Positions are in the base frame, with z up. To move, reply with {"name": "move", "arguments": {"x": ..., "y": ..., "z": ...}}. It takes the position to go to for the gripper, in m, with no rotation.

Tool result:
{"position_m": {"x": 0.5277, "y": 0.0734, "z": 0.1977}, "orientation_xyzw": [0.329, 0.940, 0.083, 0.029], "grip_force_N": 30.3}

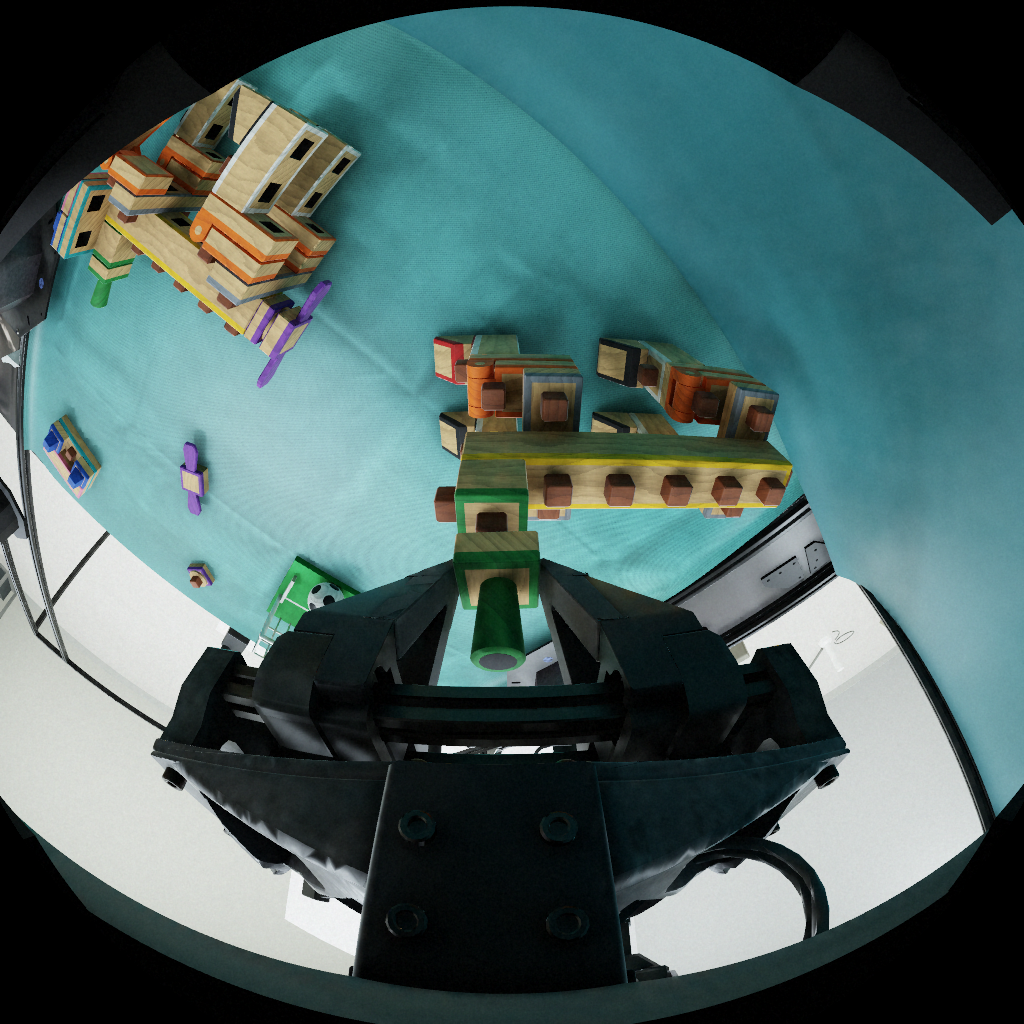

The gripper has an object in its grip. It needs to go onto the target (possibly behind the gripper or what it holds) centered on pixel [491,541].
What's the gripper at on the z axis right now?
0.1977

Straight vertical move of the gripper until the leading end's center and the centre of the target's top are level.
{"name": "move", "arguments": {"x": 0.5277, "y": 0.0734, "z": 0.1901}}
